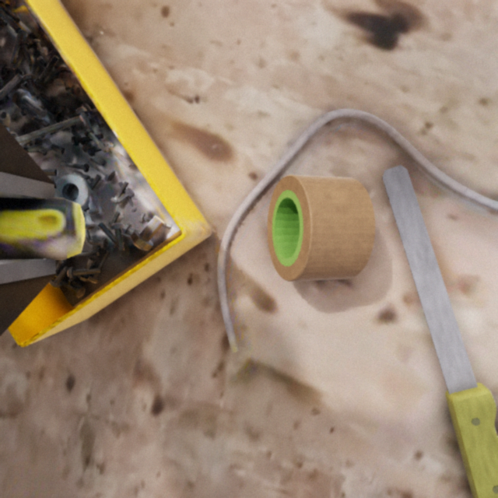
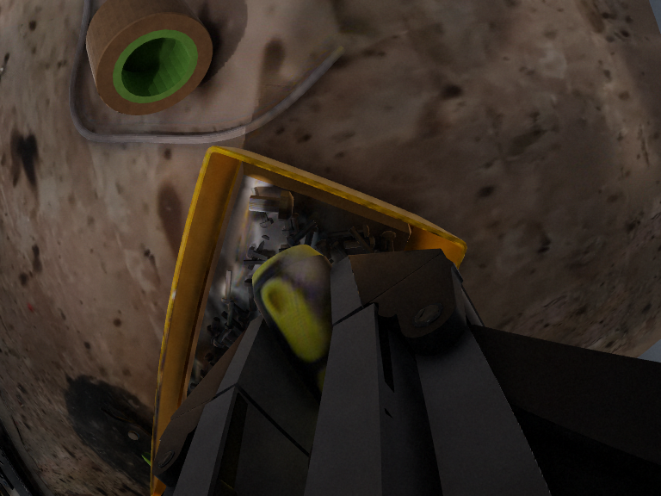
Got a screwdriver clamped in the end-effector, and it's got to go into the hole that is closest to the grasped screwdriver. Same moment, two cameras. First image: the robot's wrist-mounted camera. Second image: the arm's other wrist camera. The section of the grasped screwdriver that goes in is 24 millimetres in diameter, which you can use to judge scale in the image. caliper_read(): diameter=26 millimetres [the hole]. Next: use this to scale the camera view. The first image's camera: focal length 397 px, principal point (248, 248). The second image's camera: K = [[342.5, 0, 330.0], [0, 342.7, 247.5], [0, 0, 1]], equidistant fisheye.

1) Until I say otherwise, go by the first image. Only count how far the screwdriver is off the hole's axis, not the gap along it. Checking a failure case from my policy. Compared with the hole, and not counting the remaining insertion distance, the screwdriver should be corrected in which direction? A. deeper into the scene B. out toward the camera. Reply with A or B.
B
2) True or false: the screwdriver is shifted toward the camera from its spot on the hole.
False
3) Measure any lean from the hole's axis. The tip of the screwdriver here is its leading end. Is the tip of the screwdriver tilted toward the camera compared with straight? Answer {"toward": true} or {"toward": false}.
{"toward": false}
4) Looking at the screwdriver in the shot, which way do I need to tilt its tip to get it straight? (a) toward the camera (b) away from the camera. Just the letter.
a
